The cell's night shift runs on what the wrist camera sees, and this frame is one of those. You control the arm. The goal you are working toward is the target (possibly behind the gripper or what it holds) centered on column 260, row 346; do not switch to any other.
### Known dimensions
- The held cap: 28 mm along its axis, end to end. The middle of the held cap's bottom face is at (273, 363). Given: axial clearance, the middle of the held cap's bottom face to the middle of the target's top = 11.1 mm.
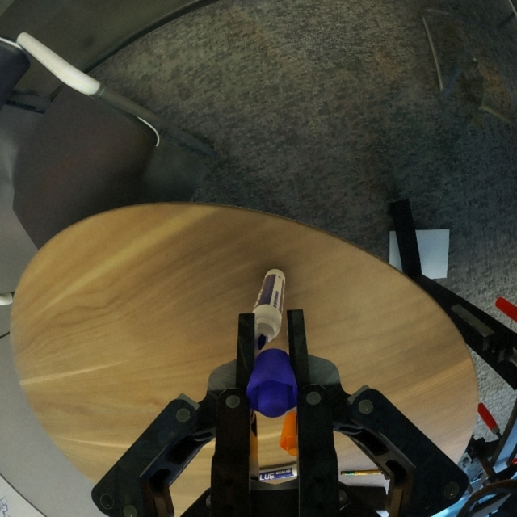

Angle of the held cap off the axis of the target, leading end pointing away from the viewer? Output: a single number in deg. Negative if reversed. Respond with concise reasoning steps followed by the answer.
If it were straight, the held cap would be seen about 36° from end-on
It's seen about 35° from end-on
Its back end leans 36 - 35 = 1° toward the viewer, so its leading end points away from the viewer
Answer: 1
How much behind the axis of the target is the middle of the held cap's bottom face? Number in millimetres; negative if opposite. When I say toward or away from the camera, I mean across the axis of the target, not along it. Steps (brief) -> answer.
Leading end at (273, 363), target at (260, 346)
Gap along the axis ≈ 11.1 mm
Pushed straight on, it lands at (275, 349)
Its miss has a component of 0.8 px away from the viewer
Scale that way ≈ 1.77 px/mm
Offset = 0.8 / 1.77 = 0.5 mm
Answer: 0.5
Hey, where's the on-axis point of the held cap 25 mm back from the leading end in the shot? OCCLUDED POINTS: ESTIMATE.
(272, 402)
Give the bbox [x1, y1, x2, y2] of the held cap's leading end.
[255, 348, 291, 376]
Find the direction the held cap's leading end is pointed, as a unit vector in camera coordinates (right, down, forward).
[0.06, -0.21, 0.98]
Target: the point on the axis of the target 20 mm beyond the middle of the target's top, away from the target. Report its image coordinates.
(254, 371)
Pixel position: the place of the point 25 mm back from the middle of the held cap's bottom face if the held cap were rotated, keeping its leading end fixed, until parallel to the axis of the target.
(268, 402)
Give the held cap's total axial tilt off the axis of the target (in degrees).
4°
